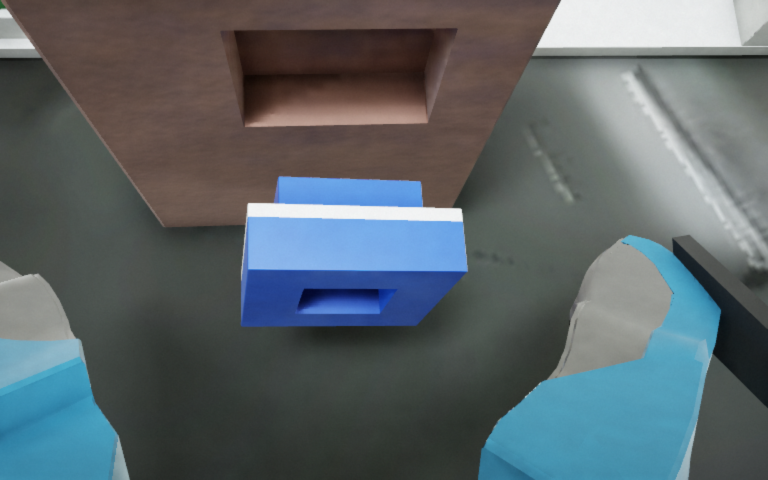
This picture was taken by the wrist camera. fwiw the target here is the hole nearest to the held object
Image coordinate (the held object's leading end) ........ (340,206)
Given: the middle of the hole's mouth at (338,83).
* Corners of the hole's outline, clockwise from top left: (219,30), (458,28), (427,123), (243,126)
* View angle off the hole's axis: 63.6 degrees
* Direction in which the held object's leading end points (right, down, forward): [-0.06, -0.94, 0.35]
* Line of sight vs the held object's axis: 67.2 degrees
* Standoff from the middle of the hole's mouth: 22.0 mm
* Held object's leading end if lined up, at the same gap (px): (342,179)
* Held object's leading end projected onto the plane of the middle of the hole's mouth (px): (336,118)

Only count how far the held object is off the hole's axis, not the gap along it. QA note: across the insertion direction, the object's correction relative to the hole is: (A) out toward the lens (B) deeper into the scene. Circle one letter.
A

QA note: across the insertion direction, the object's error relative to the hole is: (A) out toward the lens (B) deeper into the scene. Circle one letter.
B

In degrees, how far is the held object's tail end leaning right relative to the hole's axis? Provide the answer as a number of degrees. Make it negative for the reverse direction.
-0.1

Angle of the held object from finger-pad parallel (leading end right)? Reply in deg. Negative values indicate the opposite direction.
-0.2

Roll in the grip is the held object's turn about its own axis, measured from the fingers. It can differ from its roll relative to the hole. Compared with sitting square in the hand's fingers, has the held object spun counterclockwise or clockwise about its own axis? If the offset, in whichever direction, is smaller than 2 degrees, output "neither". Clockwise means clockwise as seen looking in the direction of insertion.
Clockwise

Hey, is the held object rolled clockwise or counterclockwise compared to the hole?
Clockwise

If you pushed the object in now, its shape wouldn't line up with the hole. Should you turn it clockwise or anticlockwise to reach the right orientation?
Turn it anticlockwise.

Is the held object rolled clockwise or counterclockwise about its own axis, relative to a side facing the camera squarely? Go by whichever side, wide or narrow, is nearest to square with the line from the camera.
Clockwise

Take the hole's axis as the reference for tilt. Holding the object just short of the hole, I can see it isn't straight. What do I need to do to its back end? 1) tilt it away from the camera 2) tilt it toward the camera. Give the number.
1

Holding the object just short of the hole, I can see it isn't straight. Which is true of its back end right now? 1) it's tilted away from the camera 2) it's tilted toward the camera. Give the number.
2
